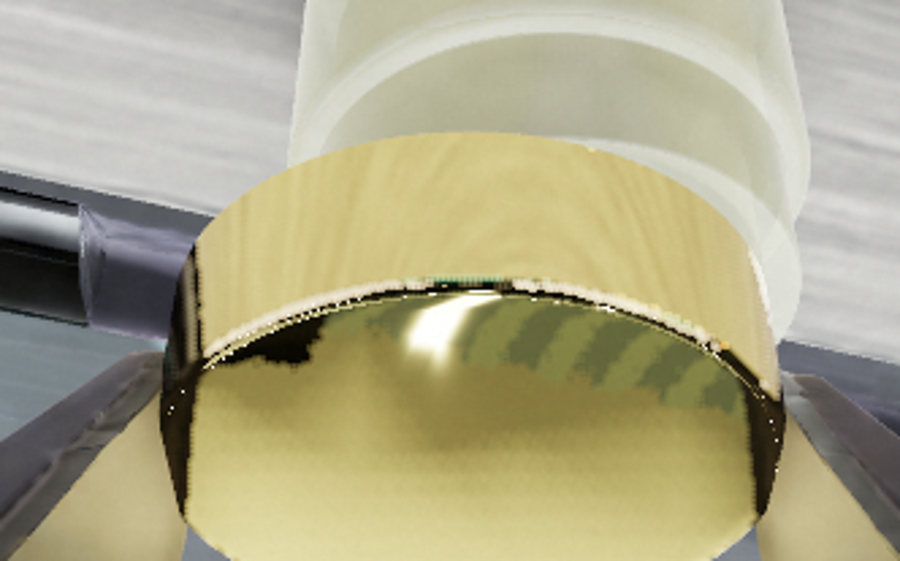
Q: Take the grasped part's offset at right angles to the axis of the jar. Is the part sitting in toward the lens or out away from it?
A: in
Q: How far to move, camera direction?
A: 2 mm away from the camera.
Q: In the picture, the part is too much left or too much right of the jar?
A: Too much left
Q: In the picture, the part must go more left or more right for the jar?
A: More right
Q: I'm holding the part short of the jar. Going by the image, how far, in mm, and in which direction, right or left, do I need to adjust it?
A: 8 mm, right
